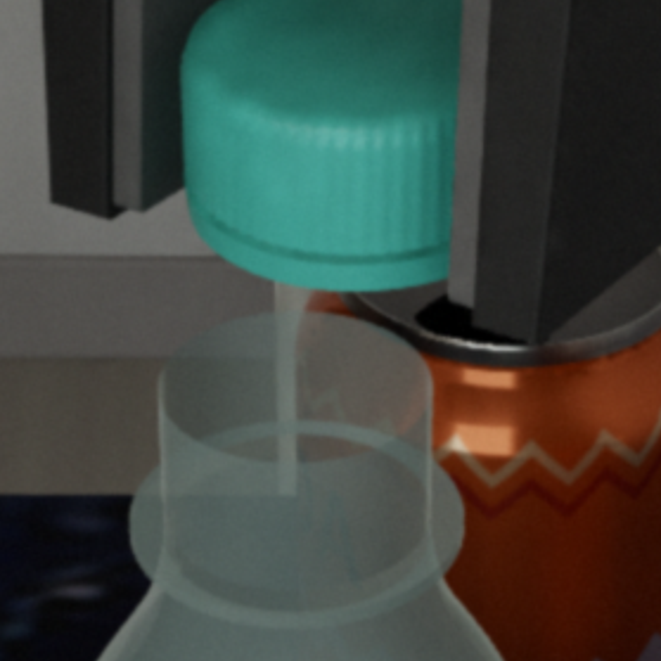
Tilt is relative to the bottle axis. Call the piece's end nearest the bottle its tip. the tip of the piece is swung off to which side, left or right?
right

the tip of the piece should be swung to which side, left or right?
left

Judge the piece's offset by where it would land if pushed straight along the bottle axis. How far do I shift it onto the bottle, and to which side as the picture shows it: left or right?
7 mm to the left

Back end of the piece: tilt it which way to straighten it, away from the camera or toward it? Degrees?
Away from the camera, 2°

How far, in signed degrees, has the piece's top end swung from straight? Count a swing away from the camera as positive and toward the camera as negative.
-2°

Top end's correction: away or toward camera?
away

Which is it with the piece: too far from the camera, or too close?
Too far from the camera, 12 mm.

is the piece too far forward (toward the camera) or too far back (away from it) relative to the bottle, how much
too far back, 12 mm

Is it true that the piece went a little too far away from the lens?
Yes
